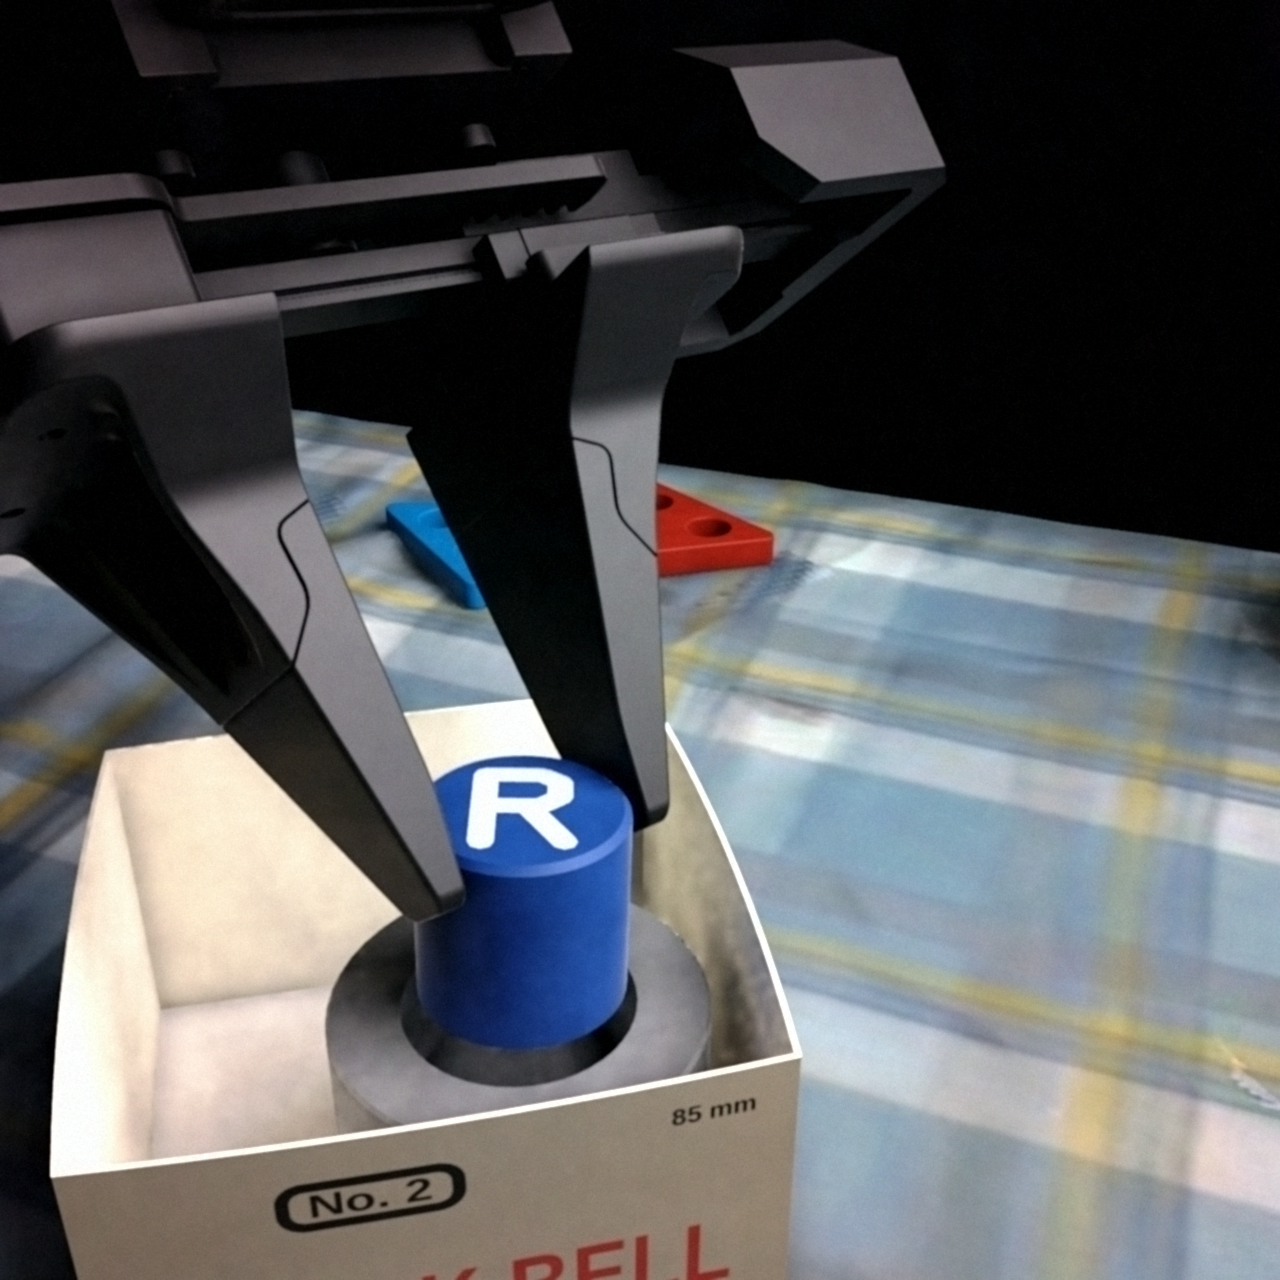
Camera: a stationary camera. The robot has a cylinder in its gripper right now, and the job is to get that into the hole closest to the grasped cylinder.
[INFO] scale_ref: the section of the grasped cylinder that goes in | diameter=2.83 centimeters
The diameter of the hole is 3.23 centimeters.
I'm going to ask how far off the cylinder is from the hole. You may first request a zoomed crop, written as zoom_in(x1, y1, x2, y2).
zoom_in(310, 750, 720, 1160)
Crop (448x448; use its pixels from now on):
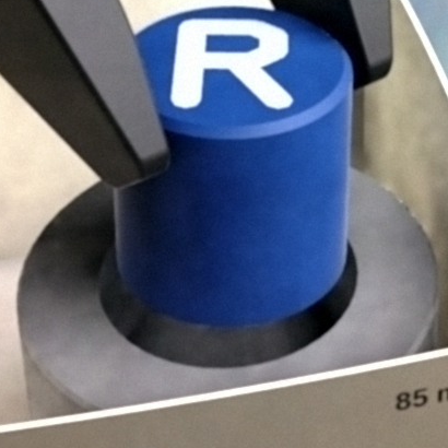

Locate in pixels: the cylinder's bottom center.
[231, 257]

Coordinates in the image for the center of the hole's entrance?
[228, 273]

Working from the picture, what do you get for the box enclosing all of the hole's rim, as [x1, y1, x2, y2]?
[98, 190, 357, 368]

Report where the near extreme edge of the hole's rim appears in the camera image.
[233, 369]

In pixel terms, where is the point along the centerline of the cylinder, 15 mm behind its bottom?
[231, 158]

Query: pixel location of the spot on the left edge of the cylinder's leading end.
[117, 261]

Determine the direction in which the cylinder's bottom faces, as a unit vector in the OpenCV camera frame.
[-0.03, 0.89, 0.45]

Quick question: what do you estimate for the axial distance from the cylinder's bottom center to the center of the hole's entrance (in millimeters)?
2.7 mm

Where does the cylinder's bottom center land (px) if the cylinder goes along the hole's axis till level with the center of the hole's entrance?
[232, 273]

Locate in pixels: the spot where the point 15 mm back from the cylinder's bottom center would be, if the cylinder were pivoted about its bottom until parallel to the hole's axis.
[227, 162]

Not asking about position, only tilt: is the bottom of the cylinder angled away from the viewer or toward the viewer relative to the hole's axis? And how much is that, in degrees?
toward, 3 degrees

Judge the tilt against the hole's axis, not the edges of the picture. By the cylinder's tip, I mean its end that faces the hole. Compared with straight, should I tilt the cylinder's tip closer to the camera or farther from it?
Farther from the camera.
